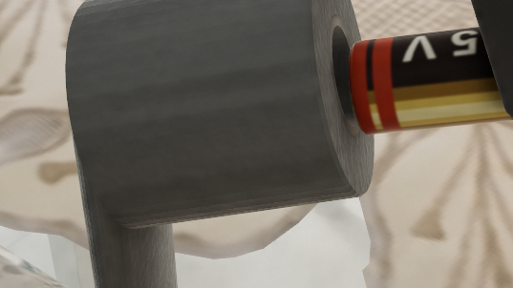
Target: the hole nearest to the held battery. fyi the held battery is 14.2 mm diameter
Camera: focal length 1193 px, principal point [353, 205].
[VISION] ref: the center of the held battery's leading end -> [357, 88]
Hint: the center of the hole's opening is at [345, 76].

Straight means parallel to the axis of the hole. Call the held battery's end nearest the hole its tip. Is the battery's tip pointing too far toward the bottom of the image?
No
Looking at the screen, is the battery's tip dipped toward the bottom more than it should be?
No
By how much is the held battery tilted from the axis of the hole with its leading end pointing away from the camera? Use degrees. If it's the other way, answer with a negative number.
0
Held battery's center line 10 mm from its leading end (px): [422, 81]
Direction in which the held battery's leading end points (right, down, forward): [-0.97, 0.08, 0.22]
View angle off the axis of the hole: 78 degrees
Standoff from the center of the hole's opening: 1.5 mm
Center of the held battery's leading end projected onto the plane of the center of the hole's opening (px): [347, 90]
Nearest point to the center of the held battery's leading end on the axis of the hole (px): [355, 74]
